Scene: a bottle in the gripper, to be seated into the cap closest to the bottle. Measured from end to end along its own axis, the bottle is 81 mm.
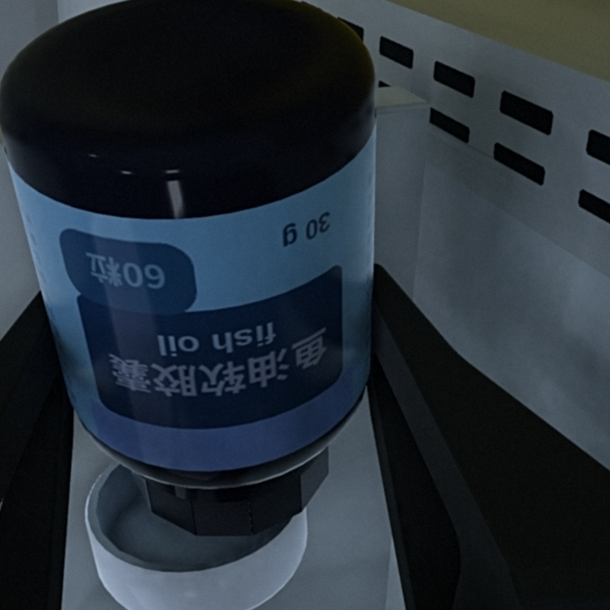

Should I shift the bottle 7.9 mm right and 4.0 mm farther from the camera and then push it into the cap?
Not yet. That move goes the wrong way. Swing the bottle's back end 11° farther from the camera, pivoting on its leading end. Move the bottle 7.9 mm left and 4.0 mm farther from the camera. Then push it straight in.

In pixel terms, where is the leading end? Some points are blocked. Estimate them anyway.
(231, 455)

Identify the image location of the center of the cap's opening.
(195, 492)

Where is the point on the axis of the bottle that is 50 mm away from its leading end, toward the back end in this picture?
(206, 240)

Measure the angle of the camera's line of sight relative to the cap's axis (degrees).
50°

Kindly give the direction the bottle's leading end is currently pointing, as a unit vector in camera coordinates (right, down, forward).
[0.05, 0.79, 0.61]

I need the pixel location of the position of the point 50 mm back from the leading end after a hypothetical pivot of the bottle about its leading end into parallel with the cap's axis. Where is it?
(201, 211)

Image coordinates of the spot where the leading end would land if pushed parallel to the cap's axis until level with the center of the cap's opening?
(237, 499)
